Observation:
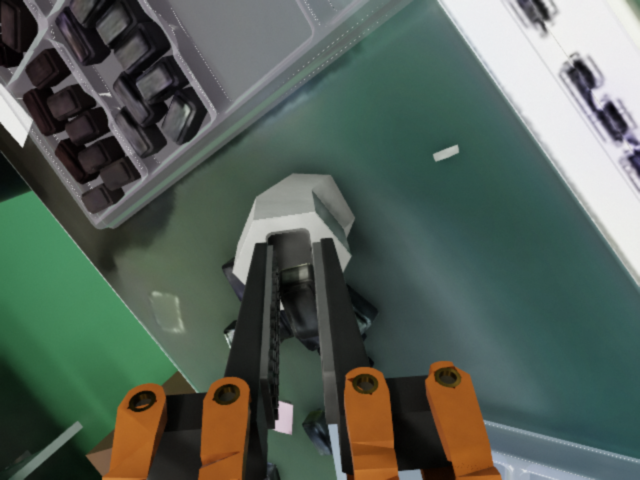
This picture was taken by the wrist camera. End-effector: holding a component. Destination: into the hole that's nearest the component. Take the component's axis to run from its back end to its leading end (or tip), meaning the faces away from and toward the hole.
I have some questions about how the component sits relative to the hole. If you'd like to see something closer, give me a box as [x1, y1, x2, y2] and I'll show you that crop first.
[220, 200, 390, 370]
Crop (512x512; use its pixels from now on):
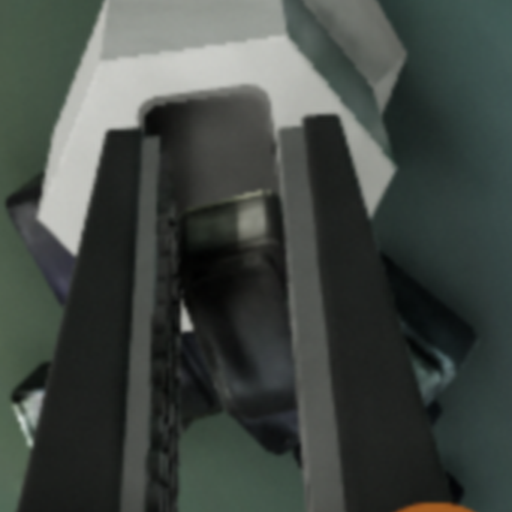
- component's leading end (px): [252, 279]
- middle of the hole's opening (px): [217, 194]
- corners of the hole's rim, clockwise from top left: [139, 107], [263, 90], [290, 275], [173, 292]
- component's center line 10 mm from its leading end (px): [254, 328]
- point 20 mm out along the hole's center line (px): [220, 266]
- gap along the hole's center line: 17 mm
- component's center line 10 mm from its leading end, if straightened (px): [255, 320]
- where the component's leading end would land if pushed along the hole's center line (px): [247, 218]
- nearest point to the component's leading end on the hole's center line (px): [220, 254]

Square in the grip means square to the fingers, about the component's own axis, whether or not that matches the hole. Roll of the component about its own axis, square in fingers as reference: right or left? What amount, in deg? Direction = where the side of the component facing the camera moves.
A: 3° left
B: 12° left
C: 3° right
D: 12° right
B

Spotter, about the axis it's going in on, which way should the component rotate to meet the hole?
Clockwise

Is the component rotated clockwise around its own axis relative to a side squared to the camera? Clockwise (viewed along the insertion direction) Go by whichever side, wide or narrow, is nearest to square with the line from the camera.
no

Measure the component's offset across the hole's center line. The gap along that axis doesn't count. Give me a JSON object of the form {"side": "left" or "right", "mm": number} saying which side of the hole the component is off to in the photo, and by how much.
{"side": "right", "mm": 4}

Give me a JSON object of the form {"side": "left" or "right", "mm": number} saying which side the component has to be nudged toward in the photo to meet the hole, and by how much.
{"side": "left", "mm": 4}

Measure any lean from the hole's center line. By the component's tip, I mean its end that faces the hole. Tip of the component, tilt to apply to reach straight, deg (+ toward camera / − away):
-7°

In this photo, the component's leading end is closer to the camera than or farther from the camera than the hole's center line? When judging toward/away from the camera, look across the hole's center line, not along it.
farther

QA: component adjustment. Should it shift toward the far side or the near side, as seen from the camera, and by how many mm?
Near side, 4 mm
